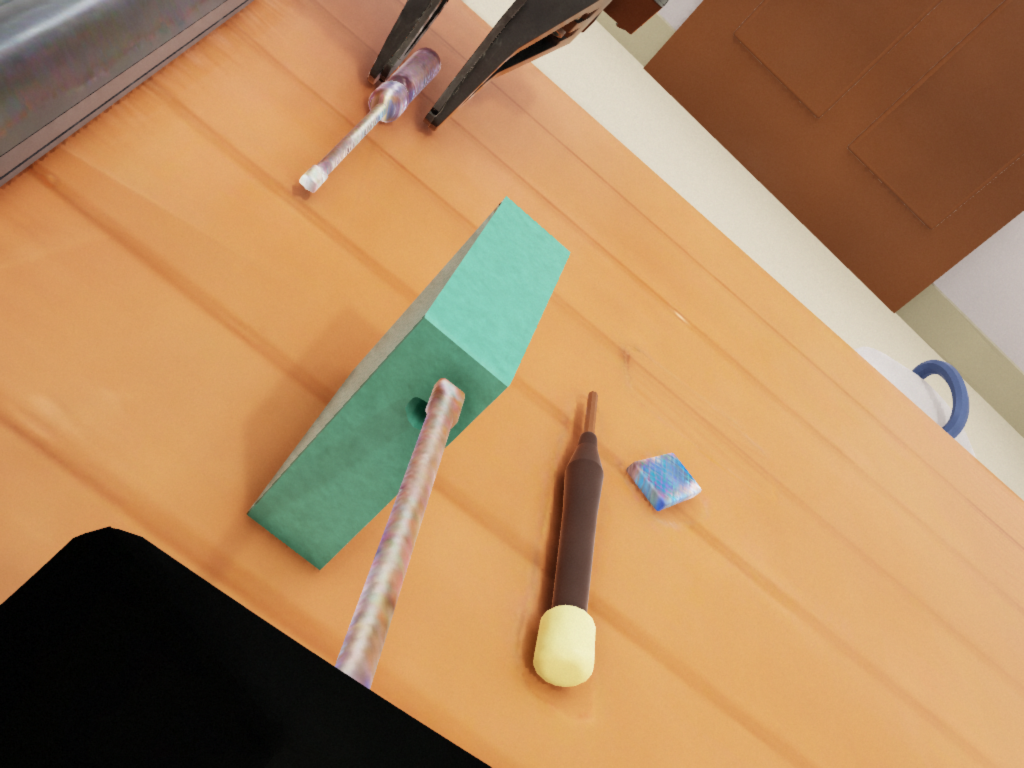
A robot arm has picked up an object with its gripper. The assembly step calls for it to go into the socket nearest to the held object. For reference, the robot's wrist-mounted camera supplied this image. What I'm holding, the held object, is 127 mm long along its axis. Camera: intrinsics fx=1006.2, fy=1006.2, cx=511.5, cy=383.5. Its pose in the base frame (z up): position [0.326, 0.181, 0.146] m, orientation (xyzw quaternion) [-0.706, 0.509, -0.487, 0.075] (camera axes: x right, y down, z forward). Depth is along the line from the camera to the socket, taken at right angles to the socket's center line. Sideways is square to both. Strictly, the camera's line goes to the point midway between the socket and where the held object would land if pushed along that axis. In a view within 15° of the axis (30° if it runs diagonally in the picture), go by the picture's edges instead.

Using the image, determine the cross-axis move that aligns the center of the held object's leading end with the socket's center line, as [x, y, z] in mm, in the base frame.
[-0.1, -0.4, -10.3]
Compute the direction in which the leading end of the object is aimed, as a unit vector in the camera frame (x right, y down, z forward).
[0.09, -0.42, 0.90]
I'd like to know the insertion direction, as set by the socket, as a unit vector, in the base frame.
[0.96, -0.27, 0.00]
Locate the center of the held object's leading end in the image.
(450, 389)
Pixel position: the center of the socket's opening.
(423, 416)
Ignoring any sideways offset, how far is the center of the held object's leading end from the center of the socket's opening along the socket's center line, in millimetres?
4 mm
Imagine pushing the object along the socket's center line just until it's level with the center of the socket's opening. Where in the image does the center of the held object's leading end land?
(456, 378)
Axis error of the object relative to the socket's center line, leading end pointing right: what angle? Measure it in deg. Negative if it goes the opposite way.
-5
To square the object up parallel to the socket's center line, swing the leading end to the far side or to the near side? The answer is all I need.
Near side
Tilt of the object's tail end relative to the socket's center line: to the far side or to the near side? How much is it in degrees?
Near side, 8 degrees
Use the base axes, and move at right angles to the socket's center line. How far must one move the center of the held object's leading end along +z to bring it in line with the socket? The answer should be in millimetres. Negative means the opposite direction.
-10
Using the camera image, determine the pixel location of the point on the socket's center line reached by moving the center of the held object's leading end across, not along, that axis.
(416, 427)
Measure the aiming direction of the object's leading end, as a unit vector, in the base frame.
[0.96, -0.22, -0.16]
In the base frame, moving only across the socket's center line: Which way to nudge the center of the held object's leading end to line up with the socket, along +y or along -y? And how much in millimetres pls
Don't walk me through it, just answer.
0 mm
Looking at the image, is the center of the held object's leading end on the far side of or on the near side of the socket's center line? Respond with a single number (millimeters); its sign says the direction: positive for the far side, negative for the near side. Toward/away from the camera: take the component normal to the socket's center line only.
-10
